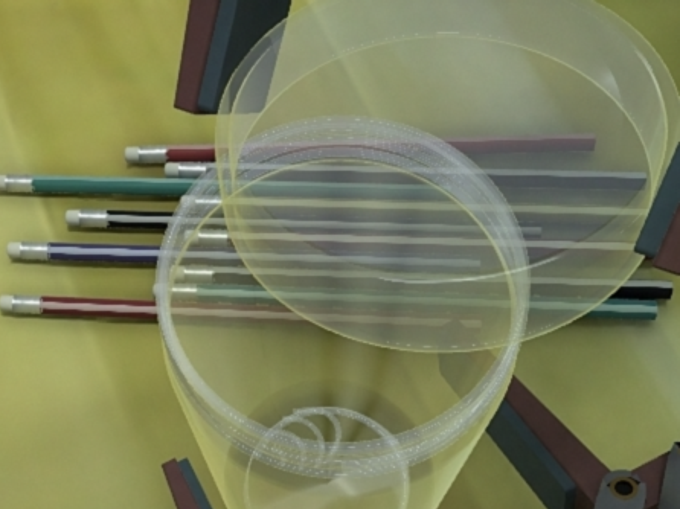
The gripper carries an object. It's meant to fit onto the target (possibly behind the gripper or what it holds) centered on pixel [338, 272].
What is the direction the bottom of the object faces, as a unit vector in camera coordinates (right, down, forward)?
[0.16, 0.53, 0.84]
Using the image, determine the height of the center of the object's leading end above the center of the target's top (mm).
11.7 mm
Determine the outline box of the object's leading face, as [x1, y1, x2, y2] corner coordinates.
[222, 31, 664, 352]
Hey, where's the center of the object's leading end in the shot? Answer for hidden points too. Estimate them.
[433, 174]
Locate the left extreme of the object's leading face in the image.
[226, 164]
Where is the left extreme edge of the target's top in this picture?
[157, 250]
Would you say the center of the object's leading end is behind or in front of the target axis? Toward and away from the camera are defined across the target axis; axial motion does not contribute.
Behind
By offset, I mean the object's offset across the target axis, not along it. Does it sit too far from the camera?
Yes.
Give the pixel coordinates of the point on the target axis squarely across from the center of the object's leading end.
[340, 243]
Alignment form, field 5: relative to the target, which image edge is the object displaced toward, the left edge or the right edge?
Right edge
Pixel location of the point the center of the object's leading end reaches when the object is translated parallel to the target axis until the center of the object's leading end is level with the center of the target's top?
[425, 207]
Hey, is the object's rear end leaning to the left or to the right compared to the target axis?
Left
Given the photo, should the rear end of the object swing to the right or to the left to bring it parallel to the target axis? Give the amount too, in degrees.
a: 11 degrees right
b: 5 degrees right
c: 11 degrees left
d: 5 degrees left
b
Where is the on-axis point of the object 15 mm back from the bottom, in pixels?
[438, 107]
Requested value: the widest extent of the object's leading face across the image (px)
442 px
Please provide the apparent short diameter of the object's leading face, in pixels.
321 px
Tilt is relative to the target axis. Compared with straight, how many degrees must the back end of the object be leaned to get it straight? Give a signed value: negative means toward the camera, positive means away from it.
-12°
